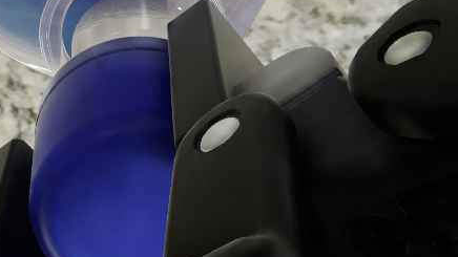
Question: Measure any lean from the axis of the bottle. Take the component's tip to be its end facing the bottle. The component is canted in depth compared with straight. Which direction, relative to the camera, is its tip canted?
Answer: Away from the camera
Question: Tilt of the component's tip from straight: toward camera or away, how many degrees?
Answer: Away, 5°
